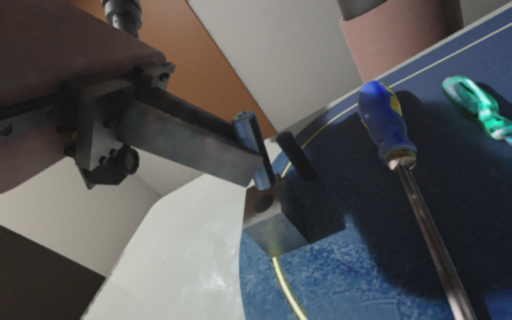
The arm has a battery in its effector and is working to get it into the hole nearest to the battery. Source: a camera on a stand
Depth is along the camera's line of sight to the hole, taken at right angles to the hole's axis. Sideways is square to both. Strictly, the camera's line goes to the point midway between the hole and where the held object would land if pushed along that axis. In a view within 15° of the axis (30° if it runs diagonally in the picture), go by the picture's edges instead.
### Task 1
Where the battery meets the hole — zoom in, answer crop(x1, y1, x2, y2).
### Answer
crop(190, 100, 330, 240)
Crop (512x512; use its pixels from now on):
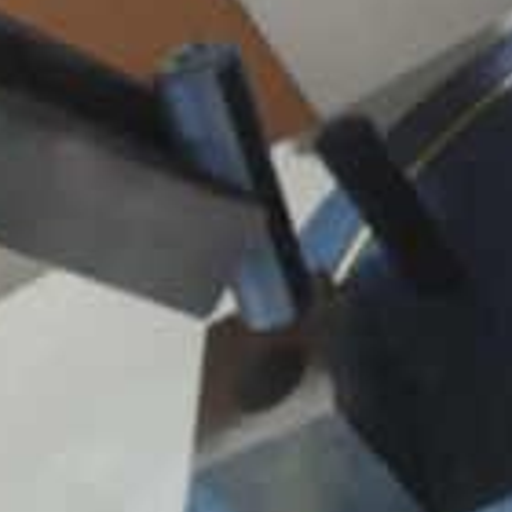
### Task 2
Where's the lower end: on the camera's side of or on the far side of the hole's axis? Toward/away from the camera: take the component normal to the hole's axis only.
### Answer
far side
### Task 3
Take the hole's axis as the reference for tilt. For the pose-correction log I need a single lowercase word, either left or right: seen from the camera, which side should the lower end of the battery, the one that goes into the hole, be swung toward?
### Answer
right
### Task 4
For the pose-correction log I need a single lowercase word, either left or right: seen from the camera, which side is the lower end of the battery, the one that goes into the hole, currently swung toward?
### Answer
left
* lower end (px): [278, 306]
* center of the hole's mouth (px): [269, 377]
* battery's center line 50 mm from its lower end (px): [189, 49]
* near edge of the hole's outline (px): [285, 399]
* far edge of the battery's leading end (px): [263, 289]
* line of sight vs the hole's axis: 55 degrees
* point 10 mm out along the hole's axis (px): [238, 342]
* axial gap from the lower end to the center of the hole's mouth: 0.008 m
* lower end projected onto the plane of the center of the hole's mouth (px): [302, 335]
